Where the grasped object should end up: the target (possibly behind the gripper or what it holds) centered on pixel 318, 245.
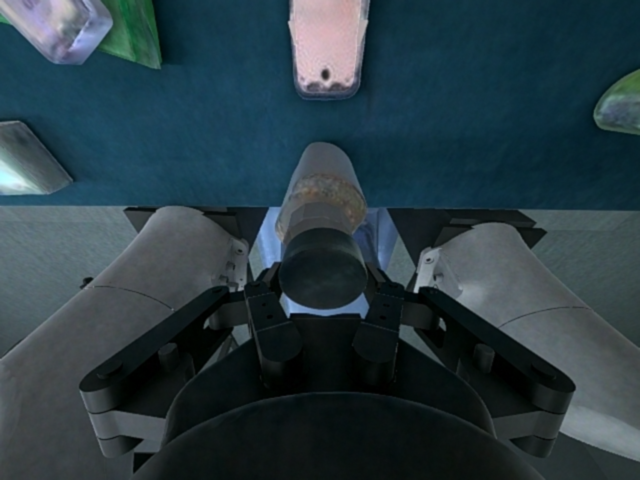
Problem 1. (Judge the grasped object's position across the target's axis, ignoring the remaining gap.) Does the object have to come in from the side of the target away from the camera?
Yes

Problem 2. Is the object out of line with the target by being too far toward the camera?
No

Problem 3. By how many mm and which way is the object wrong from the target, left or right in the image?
3.6 mm right

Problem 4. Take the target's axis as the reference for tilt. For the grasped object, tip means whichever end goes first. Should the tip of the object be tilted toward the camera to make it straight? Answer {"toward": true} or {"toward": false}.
{"toward": true}
